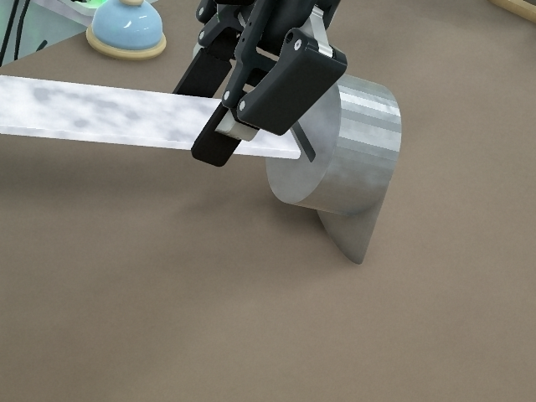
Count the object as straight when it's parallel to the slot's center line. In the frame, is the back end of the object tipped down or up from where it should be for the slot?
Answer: down
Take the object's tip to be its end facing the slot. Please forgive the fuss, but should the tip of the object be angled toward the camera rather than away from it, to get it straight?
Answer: No
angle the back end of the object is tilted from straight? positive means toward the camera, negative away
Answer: -5.1°
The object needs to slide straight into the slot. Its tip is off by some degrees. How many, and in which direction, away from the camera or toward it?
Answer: 5.1 degrees, toward the camera.
